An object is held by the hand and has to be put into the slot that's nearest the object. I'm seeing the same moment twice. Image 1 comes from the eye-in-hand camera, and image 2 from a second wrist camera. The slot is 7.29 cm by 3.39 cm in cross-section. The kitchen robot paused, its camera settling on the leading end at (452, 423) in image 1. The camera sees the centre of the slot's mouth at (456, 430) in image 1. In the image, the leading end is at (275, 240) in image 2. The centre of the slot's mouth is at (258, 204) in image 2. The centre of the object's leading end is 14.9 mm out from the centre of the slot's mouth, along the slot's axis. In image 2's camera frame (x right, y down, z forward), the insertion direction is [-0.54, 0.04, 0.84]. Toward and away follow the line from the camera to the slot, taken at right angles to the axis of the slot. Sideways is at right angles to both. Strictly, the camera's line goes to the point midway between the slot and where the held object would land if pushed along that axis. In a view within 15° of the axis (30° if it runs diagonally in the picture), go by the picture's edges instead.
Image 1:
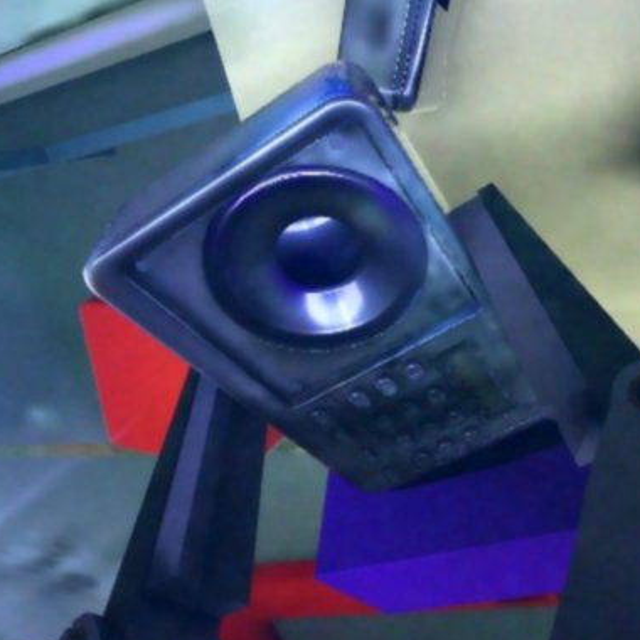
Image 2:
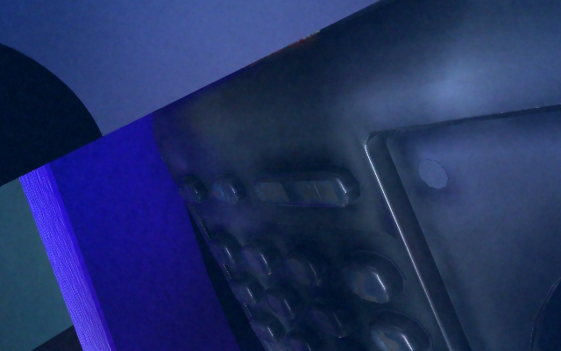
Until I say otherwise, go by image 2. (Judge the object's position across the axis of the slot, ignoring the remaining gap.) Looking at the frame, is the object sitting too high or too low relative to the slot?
Too low
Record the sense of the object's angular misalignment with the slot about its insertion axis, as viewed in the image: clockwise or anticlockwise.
anticlockwise
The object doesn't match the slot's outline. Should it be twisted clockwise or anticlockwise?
clockwise
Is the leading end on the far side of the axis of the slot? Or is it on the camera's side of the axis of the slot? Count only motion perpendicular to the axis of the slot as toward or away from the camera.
Camera's side
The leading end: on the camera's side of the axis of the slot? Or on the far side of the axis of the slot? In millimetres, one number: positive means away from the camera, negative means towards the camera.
-4
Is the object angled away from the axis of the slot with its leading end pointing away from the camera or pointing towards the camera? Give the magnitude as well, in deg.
1° towards
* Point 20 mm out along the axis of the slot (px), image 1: (430, 402)
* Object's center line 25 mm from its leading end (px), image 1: (415, 383)
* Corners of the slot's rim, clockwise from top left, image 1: (374, 415), (545, 362), (567, 450), (369, 497)
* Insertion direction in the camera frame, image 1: [0.52, 0.64, 0.57]
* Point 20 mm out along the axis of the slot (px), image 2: (308, 205)
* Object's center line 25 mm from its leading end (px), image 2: (360, 251)
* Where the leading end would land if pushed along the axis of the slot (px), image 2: (240, 235)
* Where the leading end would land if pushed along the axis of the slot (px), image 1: (471, 444)
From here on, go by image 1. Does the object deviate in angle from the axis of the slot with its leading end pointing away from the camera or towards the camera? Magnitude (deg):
0°
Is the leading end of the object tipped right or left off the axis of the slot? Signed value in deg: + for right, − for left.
-1
